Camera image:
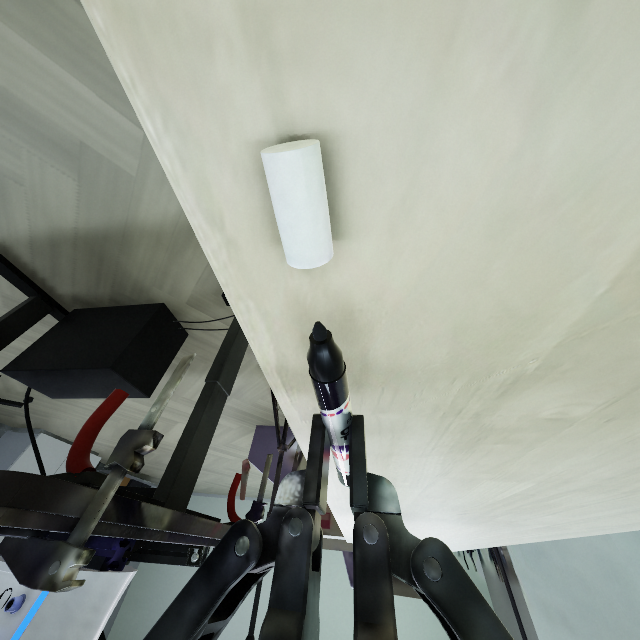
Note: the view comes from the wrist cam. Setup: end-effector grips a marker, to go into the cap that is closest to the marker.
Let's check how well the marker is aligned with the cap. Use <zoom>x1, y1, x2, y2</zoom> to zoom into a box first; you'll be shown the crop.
<zoom>220, 240, 410, 430</zoom>
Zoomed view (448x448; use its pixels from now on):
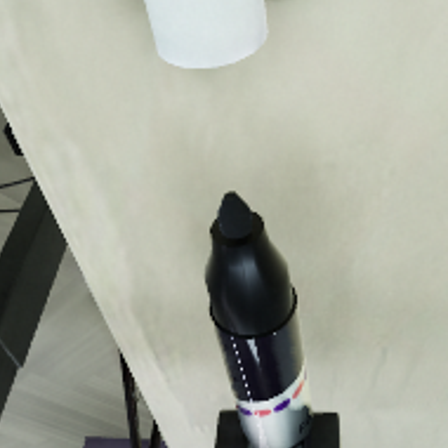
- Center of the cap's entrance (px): (212, 37)
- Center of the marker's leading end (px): (229, 193)
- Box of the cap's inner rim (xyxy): [158, 11, 265, 67]
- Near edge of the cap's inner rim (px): (217, 65)
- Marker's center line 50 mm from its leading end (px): (270, 389)
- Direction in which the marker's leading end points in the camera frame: [-0.15, -0.77, -0.62]
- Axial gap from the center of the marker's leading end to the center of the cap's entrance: 18.4 mm
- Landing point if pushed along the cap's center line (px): (207, 81)
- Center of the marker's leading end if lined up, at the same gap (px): (231, 147)
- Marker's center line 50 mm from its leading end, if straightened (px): (265, 370)

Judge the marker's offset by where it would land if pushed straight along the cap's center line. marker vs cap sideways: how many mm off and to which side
1.6 mm, left

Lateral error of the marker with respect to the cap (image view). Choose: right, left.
Left

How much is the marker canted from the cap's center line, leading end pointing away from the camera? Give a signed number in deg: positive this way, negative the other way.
4.7

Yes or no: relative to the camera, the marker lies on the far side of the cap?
No
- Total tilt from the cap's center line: 4.8°
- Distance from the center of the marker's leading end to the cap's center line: 10.1 mm
